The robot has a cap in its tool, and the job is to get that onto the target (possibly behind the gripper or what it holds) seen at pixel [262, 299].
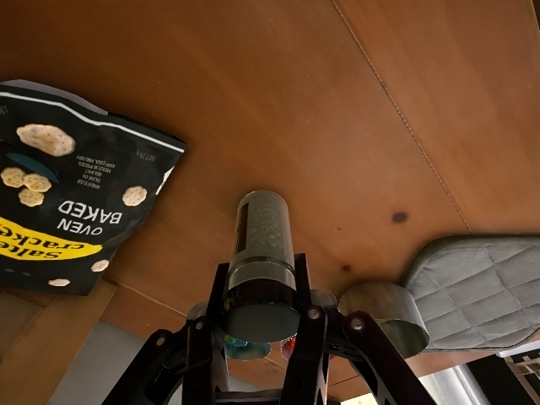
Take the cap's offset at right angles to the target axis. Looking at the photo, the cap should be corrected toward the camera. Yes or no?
No
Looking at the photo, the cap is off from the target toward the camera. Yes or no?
Yes
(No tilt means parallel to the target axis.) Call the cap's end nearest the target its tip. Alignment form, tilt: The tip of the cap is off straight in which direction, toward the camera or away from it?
The tip is off straight by 4.4° toward the camera.
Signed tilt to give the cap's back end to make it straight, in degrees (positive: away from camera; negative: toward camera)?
-4.4°
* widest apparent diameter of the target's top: 69 px
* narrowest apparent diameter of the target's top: 42 px
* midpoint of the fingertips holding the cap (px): (264, 266)
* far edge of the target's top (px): (261, 319)
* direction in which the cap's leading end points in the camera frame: [-0.02, -0.63, 0.78]
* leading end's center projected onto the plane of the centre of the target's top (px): (262, 296)
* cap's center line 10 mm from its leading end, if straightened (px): (261, 320)
